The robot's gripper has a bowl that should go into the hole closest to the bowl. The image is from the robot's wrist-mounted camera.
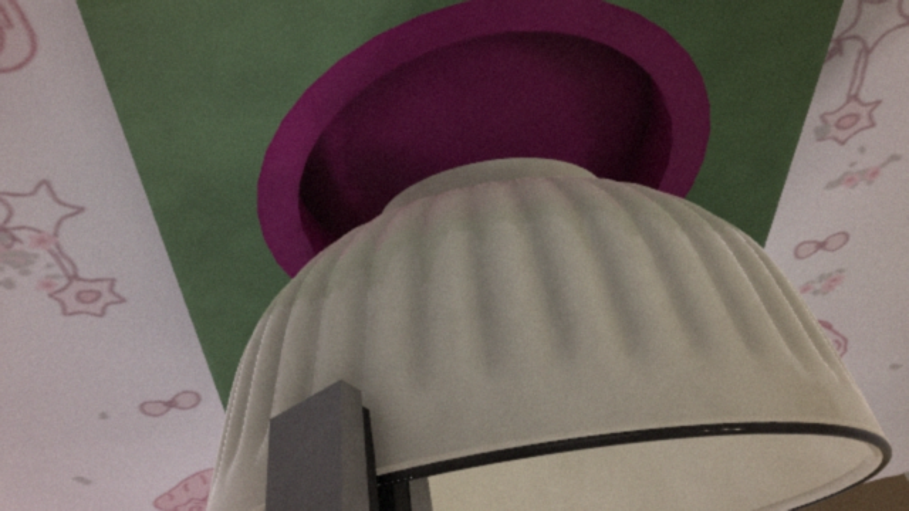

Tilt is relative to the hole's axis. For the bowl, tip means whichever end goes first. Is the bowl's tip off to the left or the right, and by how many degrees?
The right, 8°
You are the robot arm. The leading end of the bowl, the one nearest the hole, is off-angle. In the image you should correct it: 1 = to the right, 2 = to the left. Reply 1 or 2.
2
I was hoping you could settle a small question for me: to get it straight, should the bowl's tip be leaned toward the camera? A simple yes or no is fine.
No
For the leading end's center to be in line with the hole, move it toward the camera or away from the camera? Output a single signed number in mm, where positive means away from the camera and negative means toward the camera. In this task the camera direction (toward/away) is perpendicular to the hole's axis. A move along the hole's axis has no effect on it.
0
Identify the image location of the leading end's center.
(491, 214)
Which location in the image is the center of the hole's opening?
(489, 185)
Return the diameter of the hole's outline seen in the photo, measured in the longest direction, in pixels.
385
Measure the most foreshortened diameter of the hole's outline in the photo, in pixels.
256
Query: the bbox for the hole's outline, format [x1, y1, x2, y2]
[298, 31, 672, 303]
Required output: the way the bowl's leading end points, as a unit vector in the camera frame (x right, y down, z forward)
[-0.14, -0.91, 0.40]
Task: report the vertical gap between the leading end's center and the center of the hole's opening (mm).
7
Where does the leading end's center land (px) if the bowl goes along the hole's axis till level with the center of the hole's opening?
(483, 188)
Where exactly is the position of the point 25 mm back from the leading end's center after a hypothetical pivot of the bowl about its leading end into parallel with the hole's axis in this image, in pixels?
(523, 311)
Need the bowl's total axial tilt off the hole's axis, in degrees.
16
